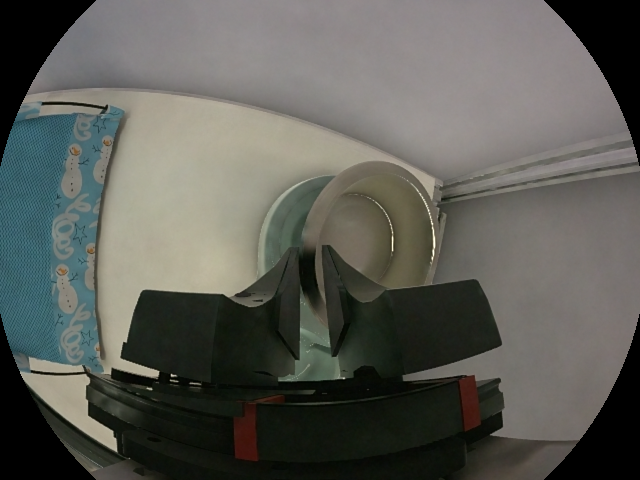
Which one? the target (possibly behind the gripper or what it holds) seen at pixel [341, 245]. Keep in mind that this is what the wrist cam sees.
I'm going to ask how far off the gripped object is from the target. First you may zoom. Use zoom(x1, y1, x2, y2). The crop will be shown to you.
zoom(210, 120, 420, 330)
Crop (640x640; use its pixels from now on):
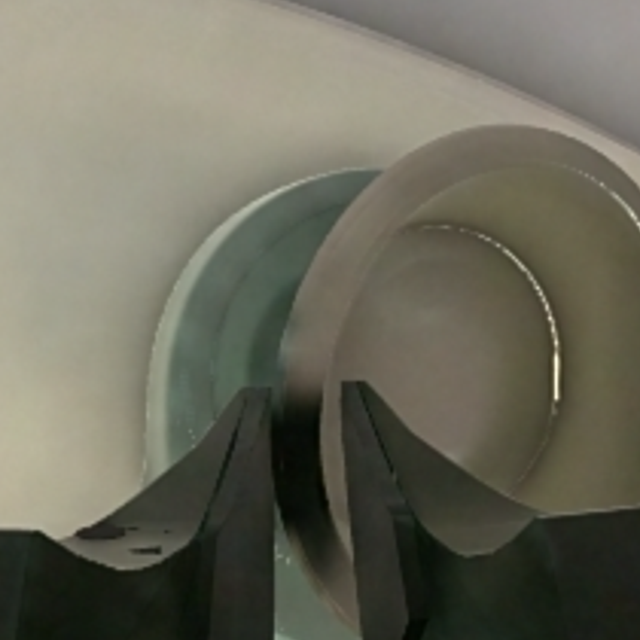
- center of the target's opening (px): [401, 383]
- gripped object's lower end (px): [439, 386]
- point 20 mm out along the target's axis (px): [421, 385]
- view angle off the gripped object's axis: 35°

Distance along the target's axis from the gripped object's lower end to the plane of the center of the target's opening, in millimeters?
Unclear at this size: probably 13 to 37 mm. A closer look would settle it.
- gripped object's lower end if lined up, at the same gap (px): [436, 387]

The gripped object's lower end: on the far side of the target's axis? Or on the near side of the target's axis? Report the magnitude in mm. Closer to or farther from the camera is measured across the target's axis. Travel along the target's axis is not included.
0.8 mm to the far side

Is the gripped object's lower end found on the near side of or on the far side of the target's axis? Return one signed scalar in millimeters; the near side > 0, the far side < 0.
-0.8

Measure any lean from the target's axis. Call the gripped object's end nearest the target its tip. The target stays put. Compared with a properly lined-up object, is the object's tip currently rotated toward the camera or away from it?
The tip is rotated 14° toward the camera.

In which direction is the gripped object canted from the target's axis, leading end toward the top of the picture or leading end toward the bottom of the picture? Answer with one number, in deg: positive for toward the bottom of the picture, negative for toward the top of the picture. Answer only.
-5

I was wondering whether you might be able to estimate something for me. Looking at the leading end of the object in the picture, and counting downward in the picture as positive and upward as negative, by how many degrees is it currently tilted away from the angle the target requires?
-5°

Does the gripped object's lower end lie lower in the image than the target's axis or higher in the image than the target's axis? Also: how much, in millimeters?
0.2 mm higher
